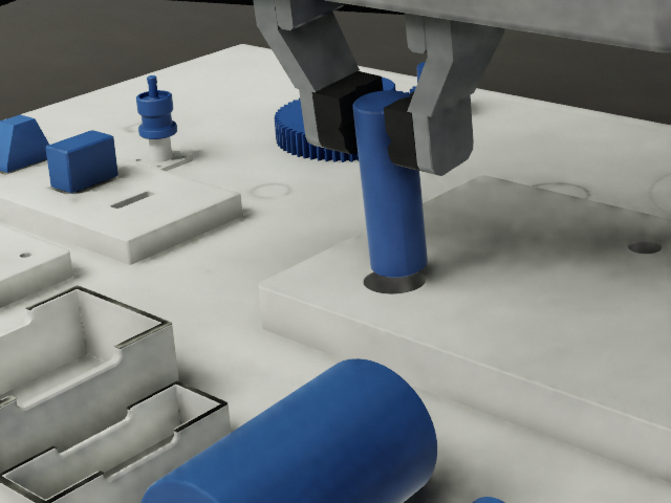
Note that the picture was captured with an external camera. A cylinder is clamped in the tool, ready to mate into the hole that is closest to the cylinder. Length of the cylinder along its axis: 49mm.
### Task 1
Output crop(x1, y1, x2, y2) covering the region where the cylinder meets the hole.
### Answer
crop(280, 40, 580, 340)
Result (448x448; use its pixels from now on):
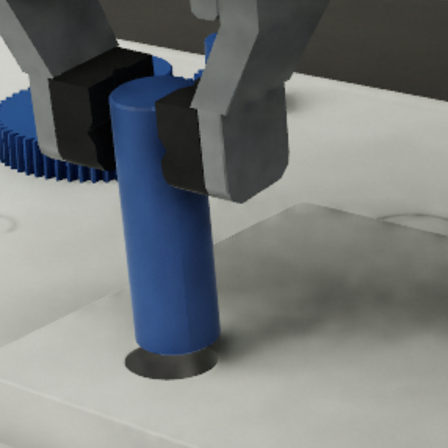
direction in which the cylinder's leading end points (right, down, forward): [0.11, 0.88, 0.46]

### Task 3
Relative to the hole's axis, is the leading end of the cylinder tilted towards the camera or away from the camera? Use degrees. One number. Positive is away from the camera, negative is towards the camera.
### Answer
4

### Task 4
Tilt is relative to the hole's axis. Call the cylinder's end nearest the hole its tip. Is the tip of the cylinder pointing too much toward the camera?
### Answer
No
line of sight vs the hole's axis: 65 degrees
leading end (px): (178, 335)
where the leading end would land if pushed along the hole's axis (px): (178, 353)

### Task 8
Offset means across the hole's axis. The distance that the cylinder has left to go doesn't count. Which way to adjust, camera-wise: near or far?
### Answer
Near.

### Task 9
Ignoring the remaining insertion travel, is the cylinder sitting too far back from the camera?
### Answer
Yes.
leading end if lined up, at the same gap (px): (170, 341)
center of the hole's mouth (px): (171, 359)
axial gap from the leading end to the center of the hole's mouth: 3.6 mm

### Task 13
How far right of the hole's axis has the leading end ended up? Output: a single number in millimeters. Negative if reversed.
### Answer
1.4

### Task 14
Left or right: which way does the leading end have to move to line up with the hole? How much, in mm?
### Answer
1.4 mm left
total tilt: 5 degrees
